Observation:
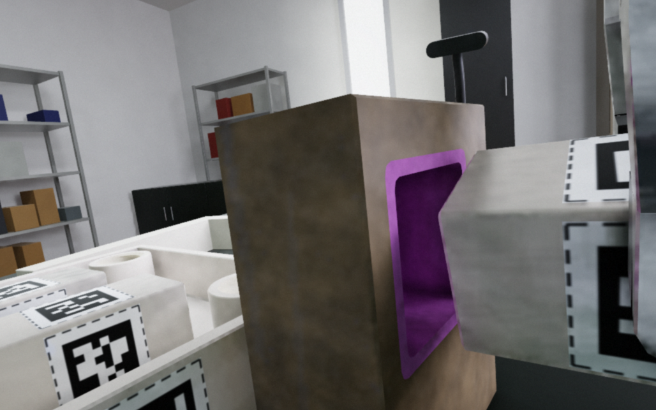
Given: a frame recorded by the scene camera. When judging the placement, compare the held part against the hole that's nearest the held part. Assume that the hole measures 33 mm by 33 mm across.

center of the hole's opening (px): (438, 249)
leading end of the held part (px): (468, 244)
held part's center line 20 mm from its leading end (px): (592, 247)
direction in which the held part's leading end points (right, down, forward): [-0.78, 0.01, 0.62]
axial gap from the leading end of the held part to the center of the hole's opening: 4.3 mm
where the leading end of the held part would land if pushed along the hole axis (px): (447, 243)
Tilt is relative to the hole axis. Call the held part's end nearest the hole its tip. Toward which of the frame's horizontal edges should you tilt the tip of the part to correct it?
Toward the top edge
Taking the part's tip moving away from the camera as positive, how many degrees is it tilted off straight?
-4°
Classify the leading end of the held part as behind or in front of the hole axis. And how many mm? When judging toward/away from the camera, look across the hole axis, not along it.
behind, 4.7 mm
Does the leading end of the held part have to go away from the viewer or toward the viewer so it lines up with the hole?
toward
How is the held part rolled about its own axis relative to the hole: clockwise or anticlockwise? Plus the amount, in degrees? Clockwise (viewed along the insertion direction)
anticlockwise, 17°
